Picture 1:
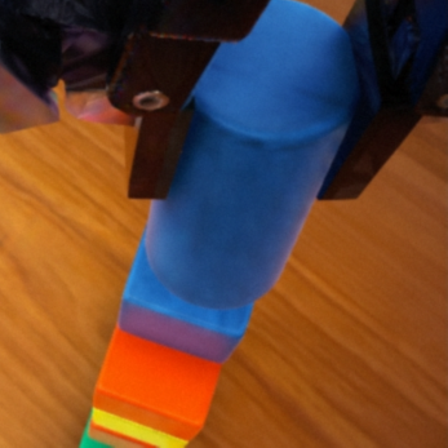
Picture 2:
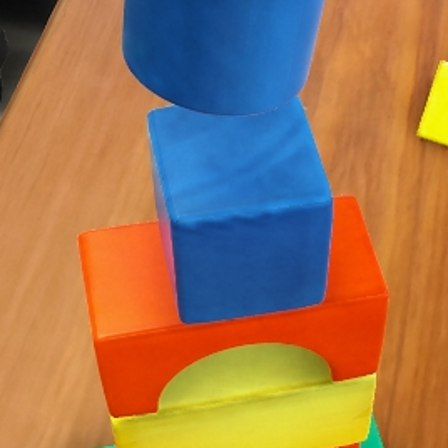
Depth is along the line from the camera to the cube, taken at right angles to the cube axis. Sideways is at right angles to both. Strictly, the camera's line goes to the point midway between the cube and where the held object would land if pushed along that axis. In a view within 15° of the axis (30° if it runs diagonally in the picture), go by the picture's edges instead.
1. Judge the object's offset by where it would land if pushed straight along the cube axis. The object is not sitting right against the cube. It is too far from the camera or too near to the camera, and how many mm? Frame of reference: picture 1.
Too near to the camera, by 3.2 mm.
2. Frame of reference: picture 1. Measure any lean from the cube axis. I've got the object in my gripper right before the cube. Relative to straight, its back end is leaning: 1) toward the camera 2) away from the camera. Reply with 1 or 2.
2
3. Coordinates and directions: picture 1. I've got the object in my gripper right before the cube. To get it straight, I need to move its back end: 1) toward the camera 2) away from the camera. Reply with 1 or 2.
1
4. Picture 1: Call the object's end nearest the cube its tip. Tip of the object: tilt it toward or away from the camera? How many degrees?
Away, 8.6°
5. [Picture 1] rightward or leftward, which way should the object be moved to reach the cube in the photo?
leftward
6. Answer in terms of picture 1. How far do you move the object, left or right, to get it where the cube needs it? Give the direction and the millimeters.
1.7 mm left
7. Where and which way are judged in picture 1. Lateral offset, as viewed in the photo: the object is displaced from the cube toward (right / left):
Right
